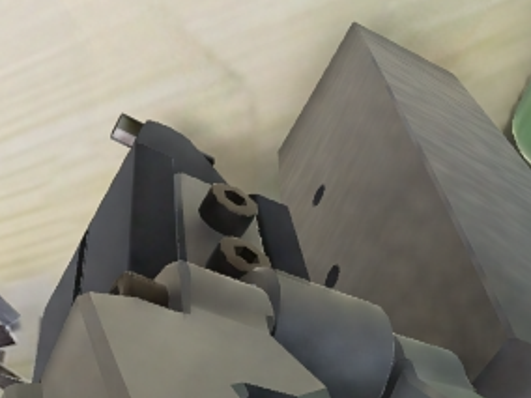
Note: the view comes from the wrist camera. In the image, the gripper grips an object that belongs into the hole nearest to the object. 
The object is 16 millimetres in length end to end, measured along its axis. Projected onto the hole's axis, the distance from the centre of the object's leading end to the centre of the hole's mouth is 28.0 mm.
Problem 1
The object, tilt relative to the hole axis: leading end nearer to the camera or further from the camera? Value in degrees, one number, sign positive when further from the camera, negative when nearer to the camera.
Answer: 4
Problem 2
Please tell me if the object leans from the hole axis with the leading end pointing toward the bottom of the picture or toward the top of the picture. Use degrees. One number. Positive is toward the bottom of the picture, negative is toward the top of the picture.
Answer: 0
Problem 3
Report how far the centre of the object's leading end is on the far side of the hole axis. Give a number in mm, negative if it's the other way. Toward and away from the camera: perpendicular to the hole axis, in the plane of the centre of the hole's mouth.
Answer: -4.0
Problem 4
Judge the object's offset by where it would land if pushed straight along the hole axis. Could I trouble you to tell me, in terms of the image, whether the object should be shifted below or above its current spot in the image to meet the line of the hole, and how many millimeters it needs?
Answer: Below, 7.8 mm
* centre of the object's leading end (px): x=208, y=170
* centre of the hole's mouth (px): x=332, y=278
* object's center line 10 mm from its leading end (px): x=152, y=143
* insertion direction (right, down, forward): [0.89, 0.45, 0.07]
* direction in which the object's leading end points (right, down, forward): [0.88, 0.46, 0.14]
